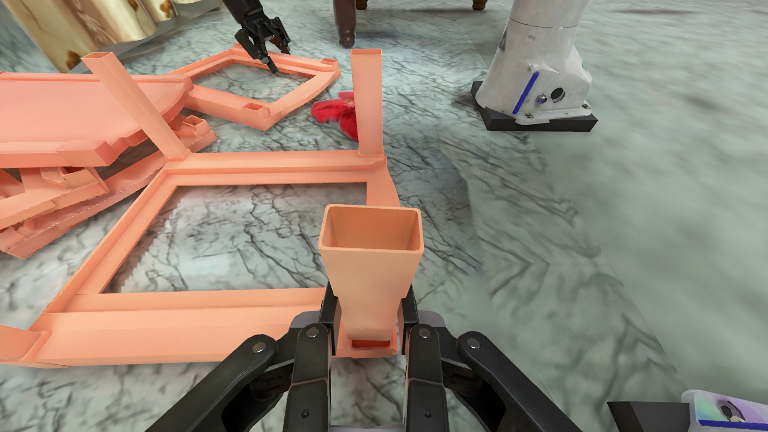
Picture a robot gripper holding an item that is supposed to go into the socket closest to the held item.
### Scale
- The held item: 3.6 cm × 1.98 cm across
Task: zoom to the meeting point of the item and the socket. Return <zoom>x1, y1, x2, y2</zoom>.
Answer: <zoom>310, 250, 430, 370</zoom>
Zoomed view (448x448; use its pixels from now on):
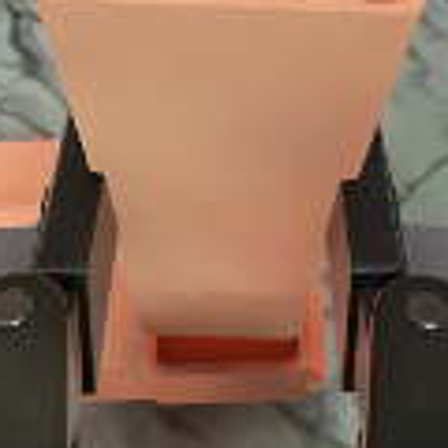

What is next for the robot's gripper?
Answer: Swing the item's back end 3° to the left, pivoting on its bottom. Turn it 3° anticlockwise, as seen from its back end. Move the item 4.9 mm toward the bottom of the picture. Then guide it straight in.

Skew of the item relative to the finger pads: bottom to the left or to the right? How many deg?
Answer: 0°
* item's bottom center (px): (222, 290)
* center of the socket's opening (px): (223, 316)
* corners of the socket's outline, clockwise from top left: (147, 273), (299, 268), (303, 362), (142, 367)
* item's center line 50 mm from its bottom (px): (224, 230)
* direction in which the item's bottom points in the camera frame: [-0.05, 0.60, 0.80]
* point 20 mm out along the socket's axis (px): (219, 295)

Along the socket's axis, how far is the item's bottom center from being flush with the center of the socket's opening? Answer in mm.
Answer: Hard to tell when looking along the axis: probably 0 to 9 mm. A look from the side would settle it.
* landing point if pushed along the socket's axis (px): (223, 294)
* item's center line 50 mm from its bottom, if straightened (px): (209, 222)
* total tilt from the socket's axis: 4°
